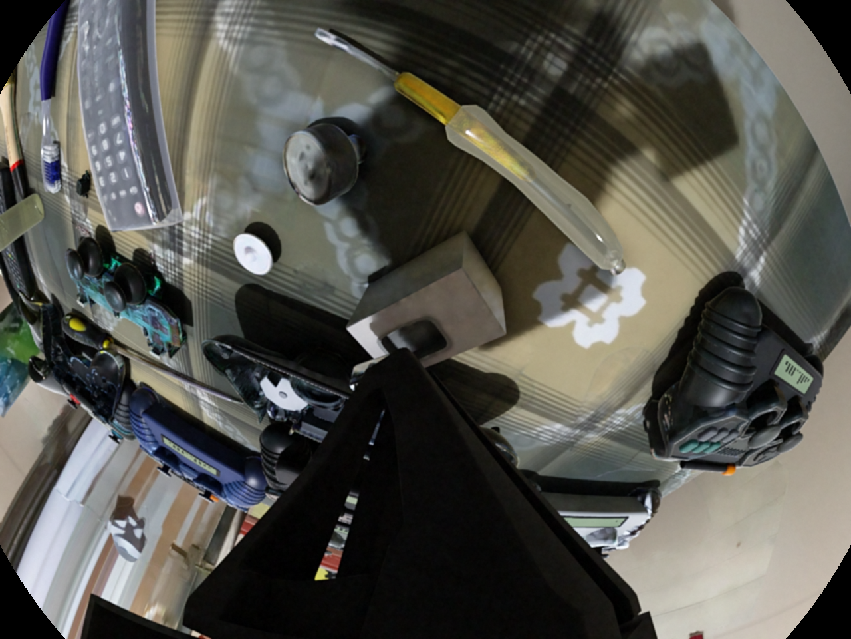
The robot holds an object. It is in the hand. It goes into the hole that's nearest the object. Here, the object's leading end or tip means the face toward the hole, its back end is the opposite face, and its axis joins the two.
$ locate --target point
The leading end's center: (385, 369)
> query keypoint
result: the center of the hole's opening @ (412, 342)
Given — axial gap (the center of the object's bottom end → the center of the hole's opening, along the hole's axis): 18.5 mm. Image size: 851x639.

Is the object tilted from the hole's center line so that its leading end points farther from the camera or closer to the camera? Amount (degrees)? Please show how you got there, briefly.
If it were straight, the object would be seen about 47° from end-on
It's seen about 53° from end-on
Its back end leans 53 - 47 = 6° farther from the camera, so its leading end points closer to the camera
So: 6° closer

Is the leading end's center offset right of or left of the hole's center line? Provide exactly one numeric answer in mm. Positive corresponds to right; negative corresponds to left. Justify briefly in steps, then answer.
Leading end at (385, 369), hole at (412, 342)
Gap along the axis ≈ 18.5 mm
Pushed straight in, it lands at (397, 331)
Its miss has a component of 18.2 px left
Scale that way ≈ 2.9 px/mm
Offset = 18.2 / 2.9 = 6.3 mm
So: -6.3

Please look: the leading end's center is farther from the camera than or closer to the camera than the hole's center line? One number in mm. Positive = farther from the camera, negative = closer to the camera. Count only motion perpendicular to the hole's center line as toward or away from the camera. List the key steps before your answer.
Leading end at (385, 369), hole at (412, 342)
Gap along the axis ≈ 18.5 mm
Pushed straight in, it lands at (397, 331)
Its miss has a component of 6.2 px closer to the camera
Scale that way ≈ 2.21 px/mm
Offset = 6.2 / 2.21 = 2.8 mm
So: -2.8

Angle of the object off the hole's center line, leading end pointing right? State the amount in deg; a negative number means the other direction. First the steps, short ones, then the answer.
Leading end at (385, 369)
10 mm back along its center line: (375, 396)
If it were straight, that would be at (377, 394)
The difference has a component of 1.4 px left
At about 3.57 px/mm, that's 1.4 / 3.57 = 0.4 mm
Its back end leans asin(0.4 / 10) = 2° that way, so its leading end points right
So: 2

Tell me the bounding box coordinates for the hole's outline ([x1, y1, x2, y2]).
[376, 315, 450, 366]

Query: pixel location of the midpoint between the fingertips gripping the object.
(400, 371)

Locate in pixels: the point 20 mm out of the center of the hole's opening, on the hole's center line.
(402, 384)

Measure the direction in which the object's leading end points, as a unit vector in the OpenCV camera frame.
[0.19, -0.65, 0.74]

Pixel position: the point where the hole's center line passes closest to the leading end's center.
(403, 381)

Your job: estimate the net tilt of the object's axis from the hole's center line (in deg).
7
